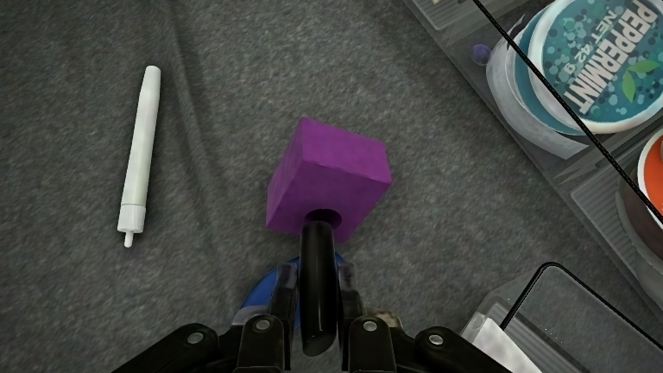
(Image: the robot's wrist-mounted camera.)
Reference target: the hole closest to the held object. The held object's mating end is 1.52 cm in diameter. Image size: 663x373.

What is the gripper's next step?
Swing the held object's back end 2° to the right and 5° toward the viewer, pivoting on its leading end. Move the held object 3 mm to the right and 2 mm away from the viewer. Then push it straight in.

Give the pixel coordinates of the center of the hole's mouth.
[322, 220]

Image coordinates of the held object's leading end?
[317, 228]

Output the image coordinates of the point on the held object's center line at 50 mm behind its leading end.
[318, 343]

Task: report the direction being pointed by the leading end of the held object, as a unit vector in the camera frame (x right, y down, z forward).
[-0.03, -0.80, 0.60]

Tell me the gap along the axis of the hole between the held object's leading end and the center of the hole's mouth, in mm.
6 mm

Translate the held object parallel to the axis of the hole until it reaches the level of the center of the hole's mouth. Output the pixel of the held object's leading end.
[316, 218]

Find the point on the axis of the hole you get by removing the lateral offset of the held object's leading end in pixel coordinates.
[323, 231]
